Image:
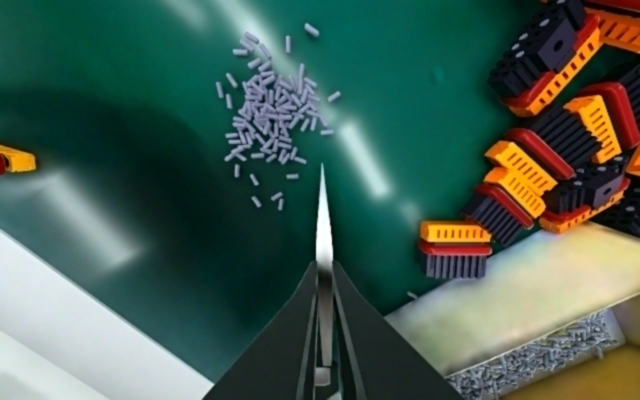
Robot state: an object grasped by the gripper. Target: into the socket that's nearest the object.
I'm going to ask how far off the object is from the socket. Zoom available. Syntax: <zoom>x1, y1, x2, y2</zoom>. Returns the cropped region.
<zoom>280, 300, 380, 400</zoom>
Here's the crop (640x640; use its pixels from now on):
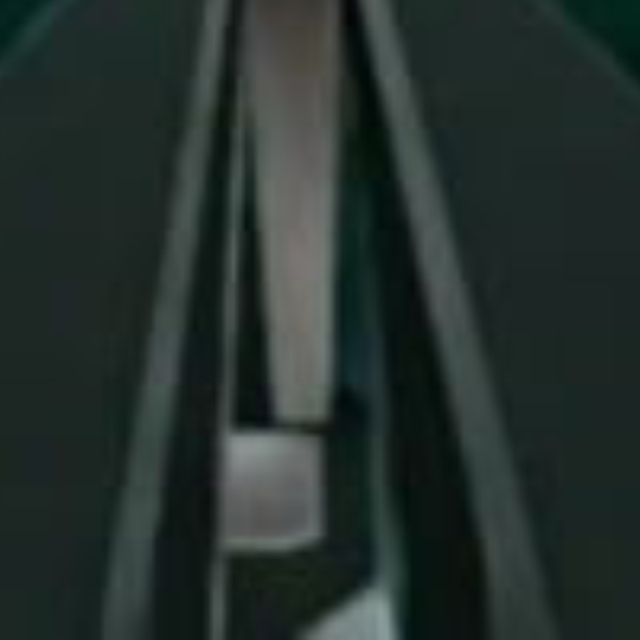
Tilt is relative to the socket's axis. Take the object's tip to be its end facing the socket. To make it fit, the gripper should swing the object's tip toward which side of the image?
Right
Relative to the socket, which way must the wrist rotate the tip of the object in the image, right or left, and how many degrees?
Right, 4 degrees
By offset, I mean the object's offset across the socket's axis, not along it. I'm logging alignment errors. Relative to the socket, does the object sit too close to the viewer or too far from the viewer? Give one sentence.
It sits too far from the viewer.
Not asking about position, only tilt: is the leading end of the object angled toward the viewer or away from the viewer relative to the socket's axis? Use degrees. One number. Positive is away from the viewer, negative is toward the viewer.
-5
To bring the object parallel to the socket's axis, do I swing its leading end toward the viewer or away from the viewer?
away
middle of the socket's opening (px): (238, 486)
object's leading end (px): (301, 414)
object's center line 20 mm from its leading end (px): (297, 236)
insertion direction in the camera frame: [0.09, 0.96, 0.26]
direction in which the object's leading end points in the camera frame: [0.03, 0.98, 0.18]
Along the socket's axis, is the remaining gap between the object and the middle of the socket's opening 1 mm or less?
no
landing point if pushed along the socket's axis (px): (304, 439)
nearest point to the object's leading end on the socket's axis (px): (235, 461)
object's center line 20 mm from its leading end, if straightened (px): (284, 254)
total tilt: 6°
